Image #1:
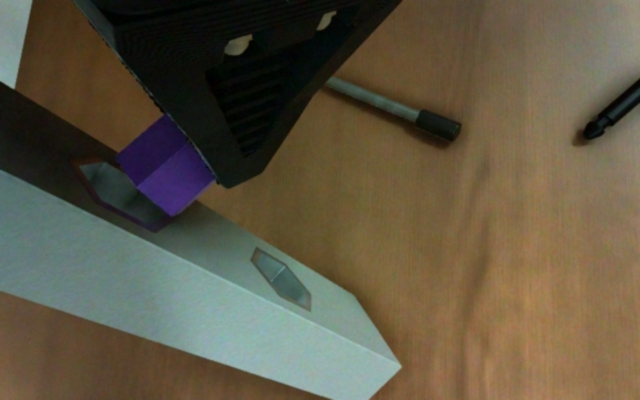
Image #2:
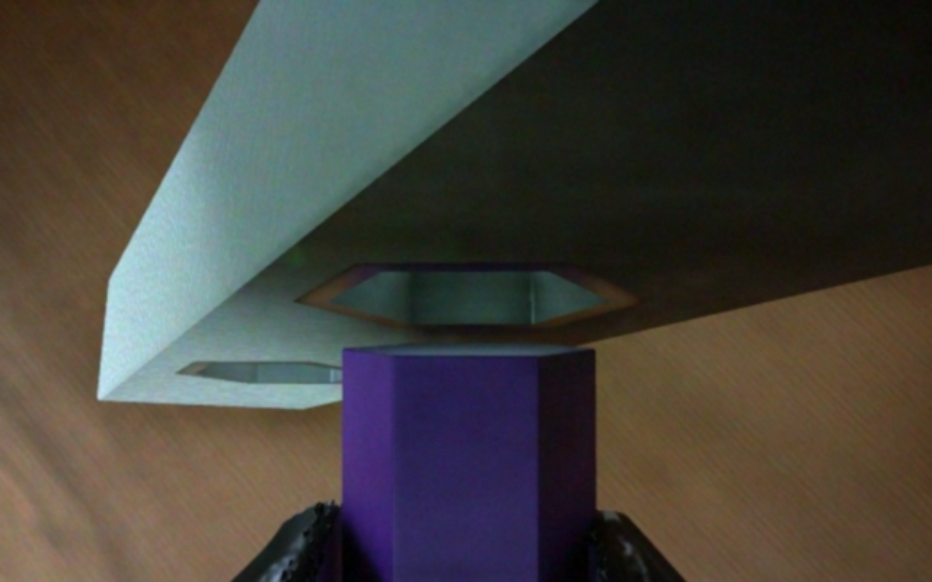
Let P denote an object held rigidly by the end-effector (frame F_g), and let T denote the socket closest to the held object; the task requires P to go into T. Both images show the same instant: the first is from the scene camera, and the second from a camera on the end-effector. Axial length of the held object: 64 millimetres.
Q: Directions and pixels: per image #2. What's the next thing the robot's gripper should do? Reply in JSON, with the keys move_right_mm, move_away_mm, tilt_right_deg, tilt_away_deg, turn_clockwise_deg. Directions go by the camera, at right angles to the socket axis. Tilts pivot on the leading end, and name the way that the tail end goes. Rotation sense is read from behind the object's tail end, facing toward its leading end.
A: {"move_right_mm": 0.0, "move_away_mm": -6.3, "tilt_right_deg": 0, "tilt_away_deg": -12, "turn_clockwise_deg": 0}
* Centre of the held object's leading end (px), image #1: [148, 187]
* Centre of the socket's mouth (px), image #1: [125, 191]
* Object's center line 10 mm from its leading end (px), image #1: [172, 166]
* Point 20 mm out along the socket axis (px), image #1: [166, 144]
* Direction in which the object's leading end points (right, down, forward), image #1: [-0.74, 0.67, -0.08]
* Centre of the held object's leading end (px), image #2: [468, 348]
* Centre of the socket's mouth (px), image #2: [468, 301]
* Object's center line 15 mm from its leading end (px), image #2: [468, 481]
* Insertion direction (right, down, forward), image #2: [0.00, -0.98, 0.22]
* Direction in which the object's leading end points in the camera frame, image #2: [0.00, -1.00, 0.01]
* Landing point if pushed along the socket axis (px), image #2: [468, 313]
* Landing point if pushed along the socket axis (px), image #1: [141, 196]
